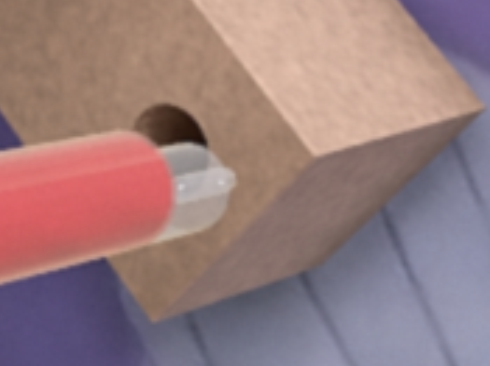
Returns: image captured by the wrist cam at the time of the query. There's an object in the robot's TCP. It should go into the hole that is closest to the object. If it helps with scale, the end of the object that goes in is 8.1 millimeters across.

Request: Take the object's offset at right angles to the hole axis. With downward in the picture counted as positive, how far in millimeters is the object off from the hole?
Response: +3.9 mm
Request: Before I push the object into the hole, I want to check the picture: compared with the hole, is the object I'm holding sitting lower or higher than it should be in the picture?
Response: lower
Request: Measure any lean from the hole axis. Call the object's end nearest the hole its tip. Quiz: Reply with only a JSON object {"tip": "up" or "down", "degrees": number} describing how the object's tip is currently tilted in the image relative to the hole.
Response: {"tip": "down", "degrees": 2}
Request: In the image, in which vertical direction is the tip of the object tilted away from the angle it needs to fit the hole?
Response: Down
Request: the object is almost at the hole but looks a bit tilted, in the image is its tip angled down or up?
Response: its tip is angled down.
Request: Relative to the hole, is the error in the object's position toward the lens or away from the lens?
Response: Toward the lens
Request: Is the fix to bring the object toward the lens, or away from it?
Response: Away from the lens, 8.1 mm.
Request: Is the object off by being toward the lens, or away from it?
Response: Toward the lens, 8.1 mm.
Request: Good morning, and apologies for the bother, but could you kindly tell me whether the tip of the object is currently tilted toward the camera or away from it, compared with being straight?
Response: Away
